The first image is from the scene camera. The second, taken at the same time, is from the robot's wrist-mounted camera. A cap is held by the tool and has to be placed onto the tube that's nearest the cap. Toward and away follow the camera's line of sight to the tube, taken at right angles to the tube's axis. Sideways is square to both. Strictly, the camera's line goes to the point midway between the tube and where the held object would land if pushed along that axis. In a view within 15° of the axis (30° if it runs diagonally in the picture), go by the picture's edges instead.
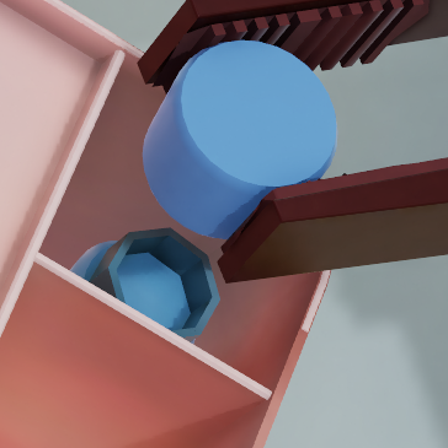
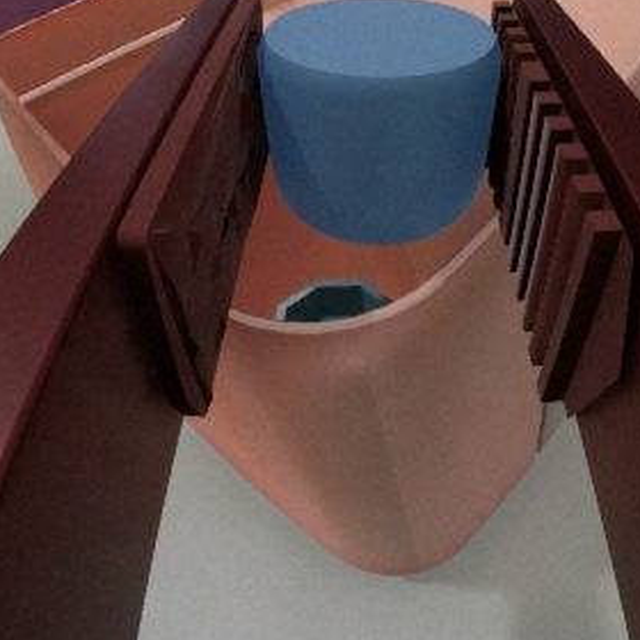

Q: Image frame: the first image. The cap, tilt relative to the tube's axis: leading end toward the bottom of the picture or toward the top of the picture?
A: down

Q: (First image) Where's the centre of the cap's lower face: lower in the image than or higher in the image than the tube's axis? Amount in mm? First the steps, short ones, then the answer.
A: Leading end at x=214, y=172, tube at x=164, y=283
Gap along the axis ≈ 26.9 mm
Pushed straight on, it lands at x=143, y=230
Its miss has a component of 54.9 px toward the top of the picture
Scale that way ≈ 5.97 px/mm
Offset = 54.9 / 5.97 = 9.2 mm
Answer: 9.2 mm higher

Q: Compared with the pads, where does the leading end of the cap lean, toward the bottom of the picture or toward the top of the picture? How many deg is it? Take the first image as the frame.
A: 0°
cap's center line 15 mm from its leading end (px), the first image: x=246, y=130
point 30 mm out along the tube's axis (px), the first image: x=246, y=220
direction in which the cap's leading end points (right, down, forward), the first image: [-0.37, 0.43, 0.82]
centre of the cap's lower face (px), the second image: x=378, y=185
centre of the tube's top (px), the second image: x=334, y=325
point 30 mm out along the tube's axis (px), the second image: x=298, y=176
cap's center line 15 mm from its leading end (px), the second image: x=379, y=78
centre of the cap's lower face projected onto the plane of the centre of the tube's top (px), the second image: x=397, y=317
